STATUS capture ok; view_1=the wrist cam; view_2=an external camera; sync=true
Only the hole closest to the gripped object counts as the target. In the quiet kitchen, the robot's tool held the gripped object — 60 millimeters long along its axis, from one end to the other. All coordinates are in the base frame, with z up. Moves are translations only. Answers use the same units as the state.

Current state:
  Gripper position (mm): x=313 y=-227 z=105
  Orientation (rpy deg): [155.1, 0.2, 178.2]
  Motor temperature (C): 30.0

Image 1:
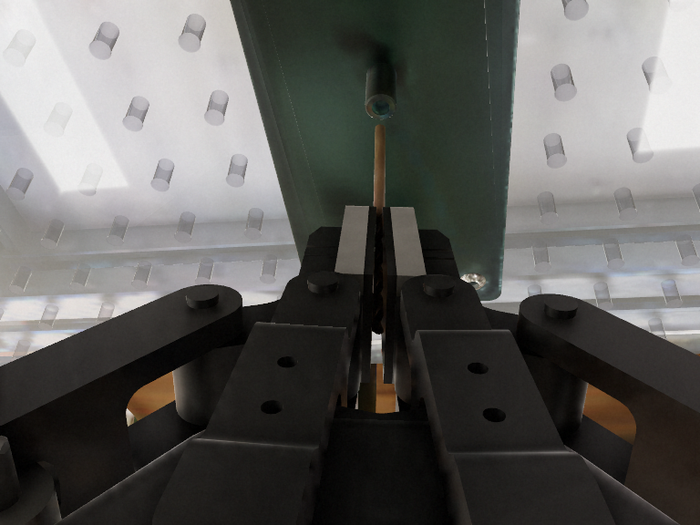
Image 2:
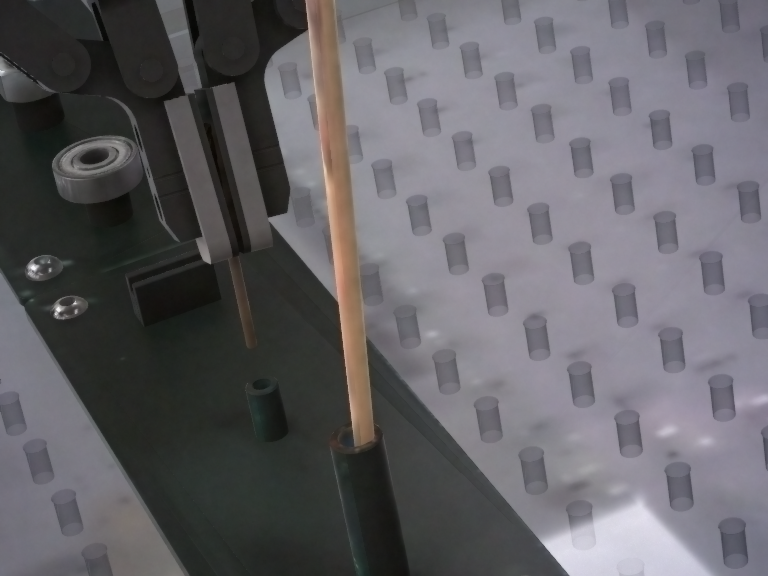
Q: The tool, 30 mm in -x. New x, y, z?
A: x=283 y=-227 z=105

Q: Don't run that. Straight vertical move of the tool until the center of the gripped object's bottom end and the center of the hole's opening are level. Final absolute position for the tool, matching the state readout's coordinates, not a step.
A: x=313 y=-227 z=95

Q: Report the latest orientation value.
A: [155.1, 0.2, 178.2]
